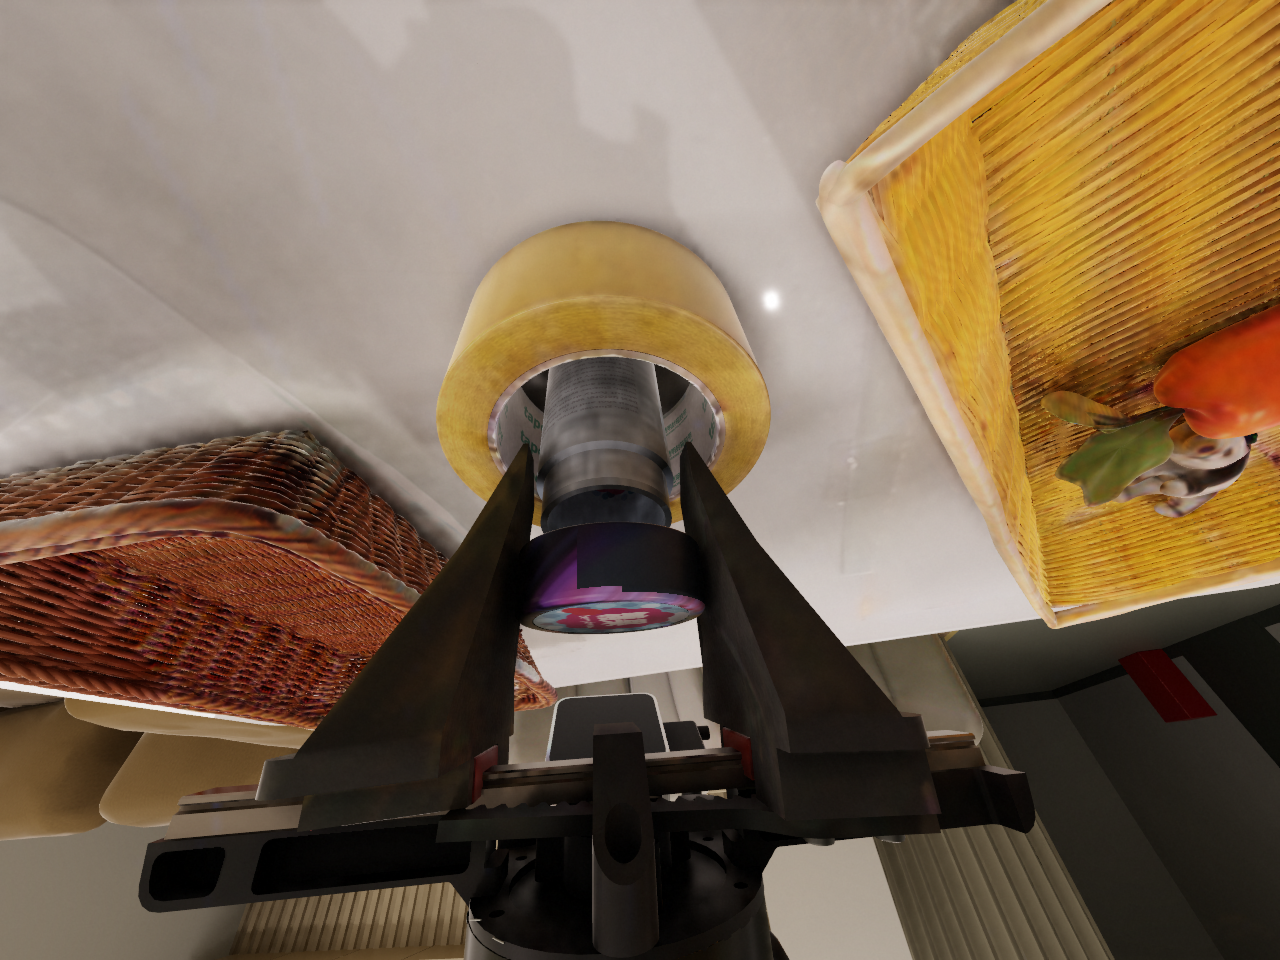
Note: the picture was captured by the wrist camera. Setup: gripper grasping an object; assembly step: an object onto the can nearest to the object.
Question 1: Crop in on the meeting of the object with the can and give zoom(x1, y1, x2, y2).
zoom(490, 350, 760, 620)
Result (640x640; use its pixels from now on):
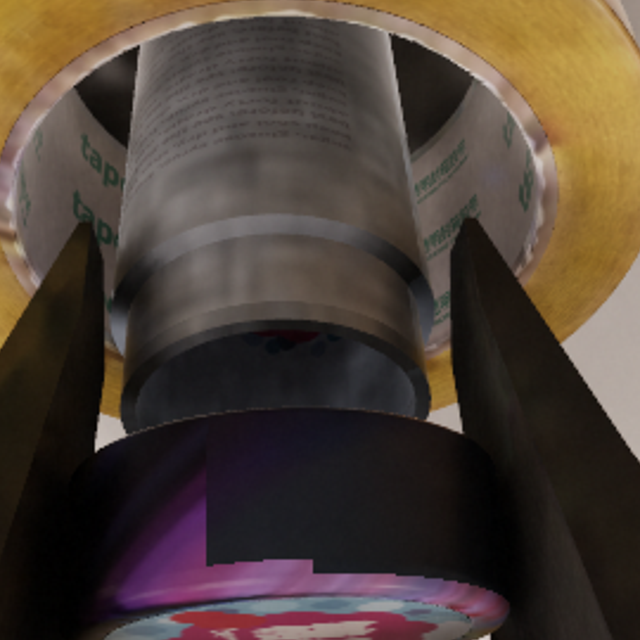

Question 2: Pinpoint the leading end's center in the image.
[285, 488]

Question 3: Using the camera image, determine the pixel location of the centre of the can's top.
[277, 414]

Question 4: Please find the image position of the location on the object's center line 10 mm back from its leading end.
[288, 573]

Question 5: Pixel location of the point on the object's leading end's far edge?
[287, 545]

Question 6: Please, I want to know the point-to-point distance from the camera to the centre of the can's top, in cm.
12.6 cm

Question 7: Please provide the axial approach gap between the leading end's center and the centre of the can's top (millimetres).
13

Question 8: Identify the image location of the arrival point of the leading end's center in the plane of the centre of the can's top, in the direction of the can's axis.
[282, 398]

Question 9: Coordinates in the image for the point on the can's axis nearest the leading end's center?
[280, 502]

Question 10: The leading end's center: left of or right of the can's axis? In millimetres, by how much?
1 mm right

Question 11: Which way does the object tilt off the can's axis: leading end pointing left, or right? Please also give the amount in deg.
0.4 degrees right

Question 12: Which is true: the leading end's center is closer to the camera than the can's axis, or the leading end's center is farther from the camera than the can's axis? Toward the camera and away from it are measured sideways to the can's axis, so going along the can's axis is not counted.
Closer

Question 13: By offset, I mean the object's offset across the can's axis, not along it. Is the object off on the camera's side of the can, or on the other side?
the camera's side

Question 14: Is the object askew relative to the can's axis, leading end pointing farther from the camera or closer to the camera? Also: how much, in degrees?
9.8 degrees closer

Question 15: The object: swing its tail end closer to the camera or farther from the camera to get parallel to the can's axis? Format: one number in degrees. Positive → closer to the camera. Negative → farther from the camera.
9.8
